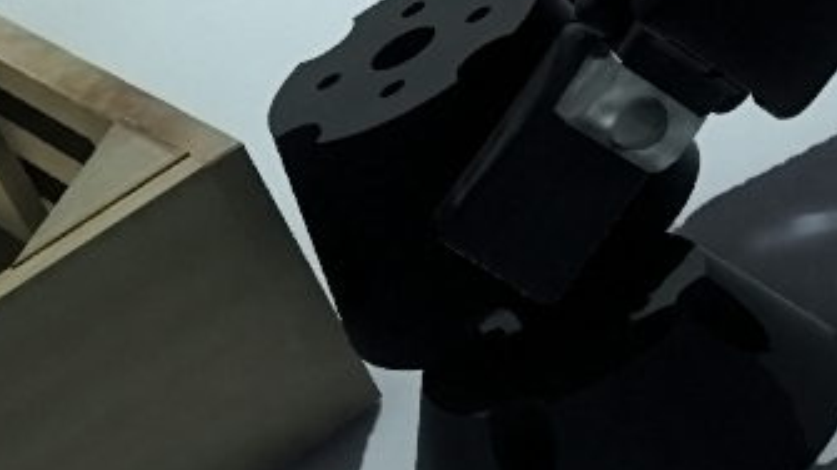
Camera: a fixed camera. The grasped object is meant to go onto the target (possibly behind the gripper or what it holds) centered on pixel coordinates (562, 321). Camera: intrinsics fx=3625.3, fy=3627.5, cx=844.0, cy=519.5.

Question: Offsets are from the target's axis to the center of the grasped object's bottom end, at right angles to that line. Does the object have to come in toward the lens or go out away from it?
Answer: in
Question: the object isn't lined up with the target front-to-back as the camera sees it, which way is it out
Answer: back, away from the camera
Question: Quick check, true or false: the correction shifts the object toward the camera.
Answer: True
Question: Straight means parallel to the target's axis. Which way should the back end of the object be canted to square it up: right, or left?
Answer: It should be canted right.
